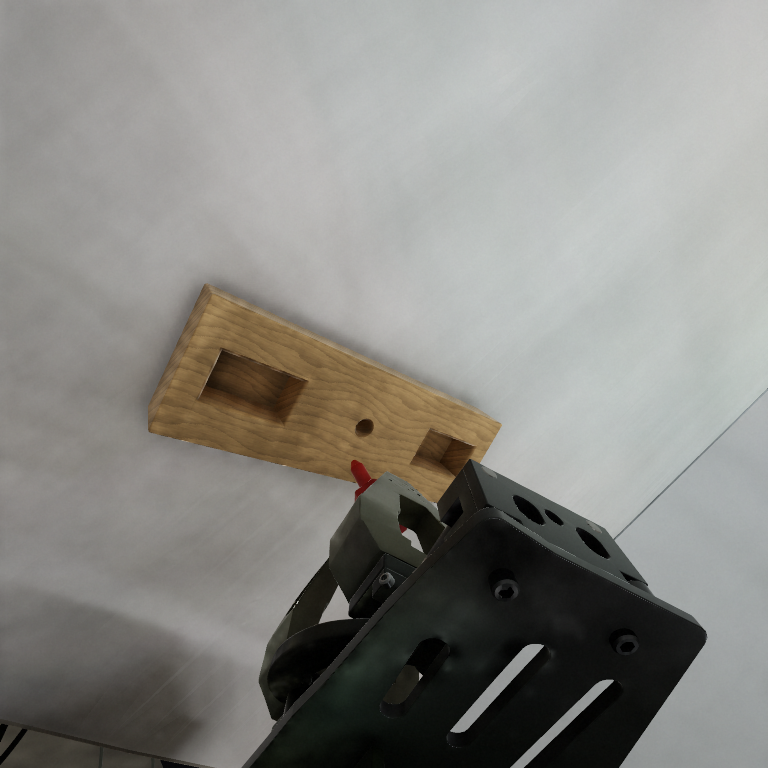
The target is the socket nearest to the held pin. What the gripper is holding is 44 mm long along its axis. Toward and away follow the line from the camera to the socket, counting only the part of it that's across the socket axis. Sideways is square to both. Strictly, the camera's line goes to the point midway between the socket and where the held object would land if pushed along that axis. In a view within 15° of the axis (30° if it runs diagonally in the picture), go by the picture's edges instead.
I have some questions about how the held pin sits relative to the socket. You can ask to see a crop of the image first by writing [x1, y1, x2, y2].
[290, 390, 410, 510]
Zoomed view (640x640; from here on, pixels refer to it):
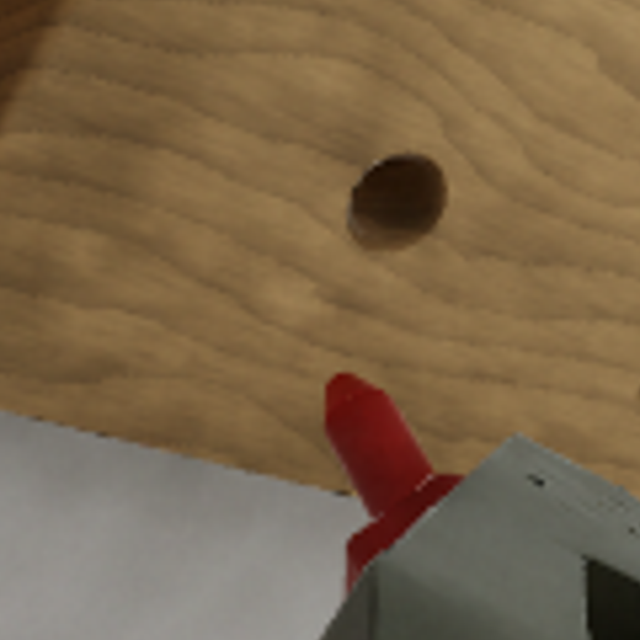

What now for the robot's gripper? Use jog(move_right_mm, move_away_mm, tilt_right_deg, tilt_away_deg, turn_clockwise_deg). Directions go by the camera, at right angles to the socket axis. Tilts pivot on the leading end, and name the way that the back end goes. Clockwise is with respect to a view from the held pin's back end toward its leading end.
jog(15.3, -1.7, 6, -6, 0)

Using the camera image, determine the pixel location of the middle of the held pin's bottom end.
[340, 383]

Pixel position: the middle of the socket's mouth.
[397, 203]

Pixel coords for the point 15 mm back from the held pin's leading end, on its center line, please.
[401, 492]

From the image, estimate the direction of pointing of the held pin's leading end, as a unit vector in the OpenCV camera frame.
[-0.42, -0.50, 0.76]

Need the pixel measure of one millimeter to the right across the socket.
10.2

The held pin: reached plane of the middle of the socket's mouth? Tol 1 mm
No

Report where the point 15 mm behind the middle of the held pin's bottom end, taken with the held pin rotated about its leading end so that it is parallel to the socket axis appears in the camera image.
[406, 470]

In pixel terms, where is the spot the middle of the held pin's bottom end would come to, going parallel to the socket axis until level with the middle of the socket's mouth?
[287, 315]
